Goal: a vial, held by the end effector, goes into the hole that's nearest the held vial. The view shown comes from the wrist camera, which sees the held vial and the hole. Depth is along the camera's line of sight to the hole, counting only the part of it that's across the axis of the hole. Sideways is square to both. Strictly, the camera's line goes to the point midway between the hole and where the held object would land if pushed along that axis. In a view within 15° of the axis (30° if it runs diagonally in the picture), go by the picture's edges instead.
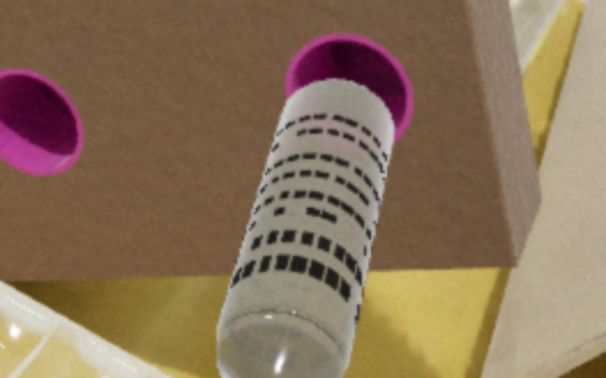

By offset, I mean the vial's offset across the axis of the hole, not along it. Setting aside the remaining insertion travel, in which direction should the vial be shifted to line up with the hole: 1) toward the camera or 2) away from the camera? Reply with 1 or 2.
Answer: 1
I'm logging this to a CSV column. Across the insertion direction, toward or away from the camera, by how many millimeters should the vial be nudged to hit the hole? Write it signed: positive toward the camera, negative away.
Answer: 2.1
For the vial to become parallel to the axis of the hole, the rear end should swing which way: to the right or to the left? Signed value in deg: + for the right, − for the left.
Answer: -12
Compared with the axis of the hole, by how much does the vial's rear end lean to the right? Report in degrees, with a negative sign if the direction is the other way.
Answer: 12
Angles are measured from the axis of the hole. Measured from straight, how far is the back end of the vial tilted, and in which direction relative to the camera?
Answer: 3°, away from the camera
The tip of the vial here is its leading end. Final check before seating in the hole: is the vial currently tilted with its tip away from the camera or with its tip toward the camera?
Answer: It is tilted with its tip 3° toward the camera.
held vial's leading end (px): x=338, y=121
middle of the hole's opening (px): x=348, y=95
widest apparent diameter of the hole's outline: 120 px
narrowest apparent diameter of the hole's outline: 104 px
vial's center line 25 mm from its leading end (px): x=313, y=224
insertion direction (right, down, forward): [0.37, -0.52, 0.77]
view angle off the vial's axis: 37°
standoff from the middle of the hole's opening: 4.7 mm
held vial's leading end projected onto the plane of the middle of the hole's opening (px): x=347, y=108
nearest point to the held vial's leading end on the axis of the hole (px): x=339, y=108
